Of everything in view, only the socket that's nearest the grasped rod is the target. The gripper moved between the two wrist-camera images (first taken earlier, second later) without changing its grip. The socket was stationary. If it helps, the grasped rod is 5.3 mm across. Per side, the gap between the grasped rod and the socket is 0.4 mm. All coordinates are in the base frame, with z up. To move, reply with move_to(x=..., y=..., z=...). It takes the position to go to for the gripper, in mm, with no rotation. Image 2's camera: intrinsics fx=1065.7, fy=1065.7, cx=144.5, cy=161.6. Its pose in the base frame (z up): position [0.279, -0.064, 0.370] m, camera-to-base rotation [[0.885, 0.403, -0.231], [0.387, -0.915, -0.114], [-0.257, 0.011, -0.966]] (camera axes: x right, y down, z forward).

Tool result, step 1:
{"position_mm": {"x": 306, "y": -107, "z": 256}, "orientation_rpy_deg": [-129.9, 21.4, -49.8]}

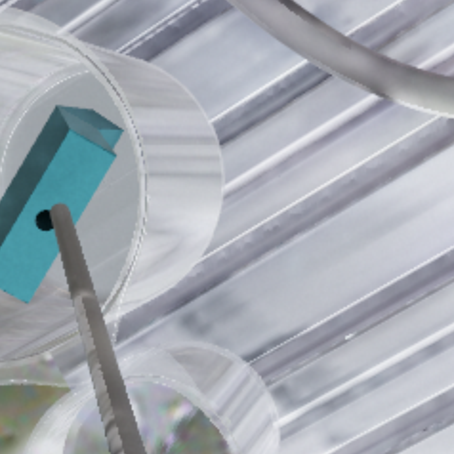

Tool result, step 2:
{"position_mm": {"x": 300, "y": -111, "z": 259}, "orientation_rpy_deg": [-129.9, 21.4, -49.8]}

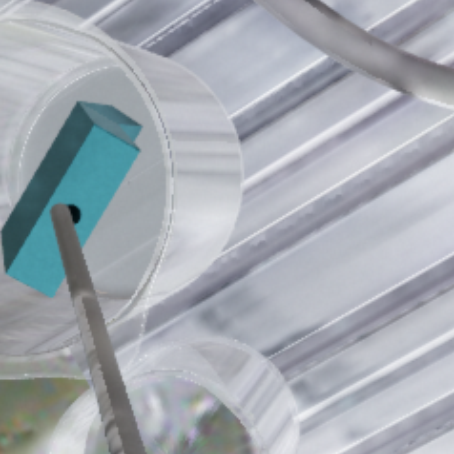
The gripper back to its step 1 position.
move_to(x=306, y=-107, z=256)
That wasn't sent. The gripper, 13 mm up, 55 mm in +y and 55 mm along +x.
move_to(x=355, y=-56, z=272)
